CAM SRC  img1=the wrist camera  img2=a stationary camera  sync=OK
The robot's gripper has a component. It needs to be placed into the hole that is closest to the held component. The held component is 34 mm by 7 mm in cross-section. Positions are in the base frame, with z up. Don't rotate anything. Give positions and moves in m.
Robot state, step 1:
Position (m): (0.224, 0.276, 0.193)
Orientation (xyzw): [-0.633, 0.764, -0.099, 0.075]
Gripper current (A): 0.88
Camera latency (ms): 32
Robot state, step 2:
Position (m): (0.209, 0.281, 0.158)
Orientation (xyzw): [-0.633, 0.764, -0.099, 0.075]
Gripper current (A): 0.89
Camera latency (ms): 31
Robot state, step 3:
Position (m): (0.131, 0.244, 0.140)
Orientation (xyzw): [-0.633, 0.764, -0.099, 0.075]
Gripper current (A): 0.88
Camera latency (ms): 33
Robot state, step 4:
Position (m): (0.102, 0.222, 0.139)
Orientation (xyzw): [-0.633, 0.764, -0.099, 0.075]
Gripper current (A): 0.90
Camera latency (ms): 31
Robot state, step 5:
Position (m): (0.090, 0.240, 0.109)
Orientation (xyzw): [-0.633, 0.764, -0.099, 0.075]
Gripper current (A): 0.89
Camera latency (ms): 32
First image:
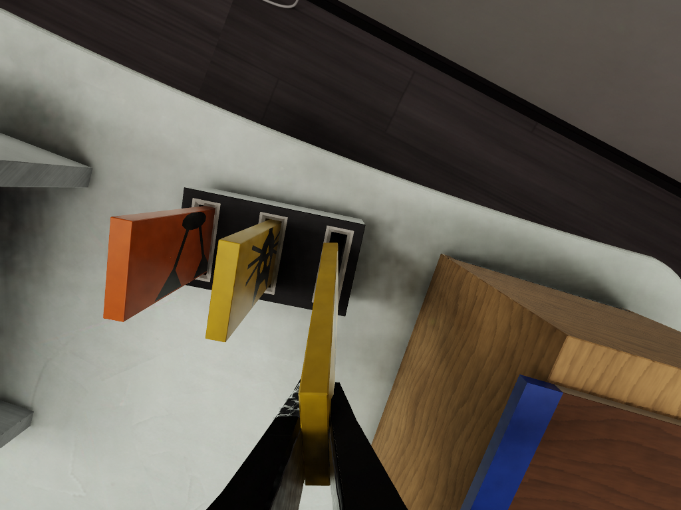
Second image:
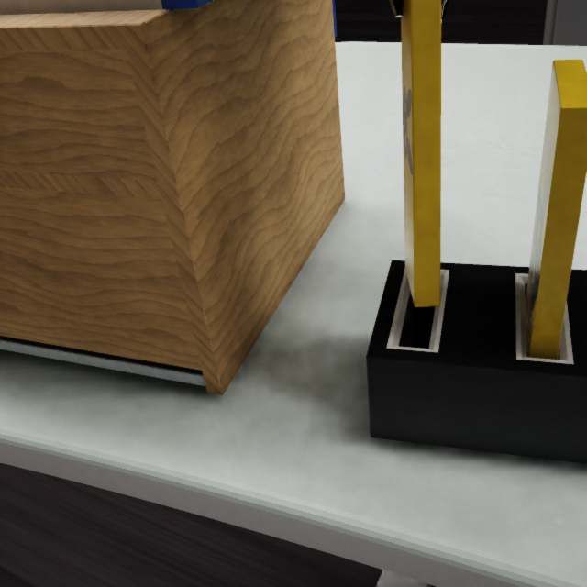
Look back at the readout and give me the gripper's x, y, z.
(0.090, 0.240, 0.109)
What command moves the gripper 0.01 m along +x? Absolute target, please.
(0.100, 0.240, 0.109)
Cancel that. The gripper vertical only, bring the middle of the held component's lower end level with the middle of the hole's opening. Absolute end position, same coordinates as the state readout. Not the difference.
(0.090, 0.240, 0.103)
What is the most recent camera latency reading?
32 ms
